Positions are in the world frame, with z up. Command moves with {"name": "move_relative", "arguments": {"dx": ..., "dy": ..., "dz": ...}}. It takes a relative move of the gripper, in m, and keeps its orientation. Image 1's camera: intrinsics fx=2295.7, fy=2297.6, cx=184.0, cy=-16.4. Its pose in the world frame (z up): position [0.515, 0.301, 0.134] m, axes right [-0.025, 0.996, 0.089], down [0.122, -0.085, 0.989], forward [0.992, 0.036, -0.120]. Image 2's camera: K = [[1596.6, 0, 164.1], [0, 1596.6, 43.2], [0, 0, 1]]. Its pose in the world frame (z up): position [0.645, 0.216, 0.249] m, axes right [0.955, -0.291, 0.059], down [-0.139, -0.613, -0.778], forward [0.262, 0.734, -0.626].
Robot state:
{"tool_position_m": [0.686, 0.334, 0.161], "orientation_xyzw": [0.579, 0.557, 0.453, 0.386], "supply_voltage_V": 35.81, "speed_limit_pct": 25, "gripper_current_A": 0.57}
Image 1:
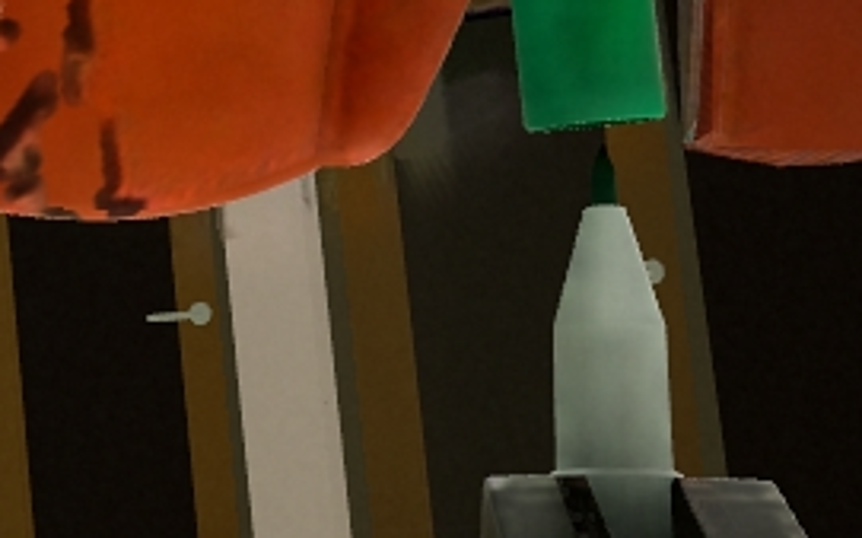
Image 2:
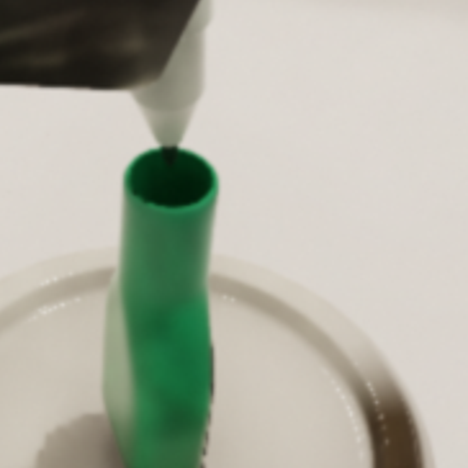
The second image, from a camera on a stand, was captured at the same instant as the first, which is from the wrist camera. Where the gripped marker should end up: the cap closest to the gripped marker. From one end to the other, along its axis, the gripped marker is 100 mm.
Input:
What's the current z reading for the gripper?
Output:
0.161 m
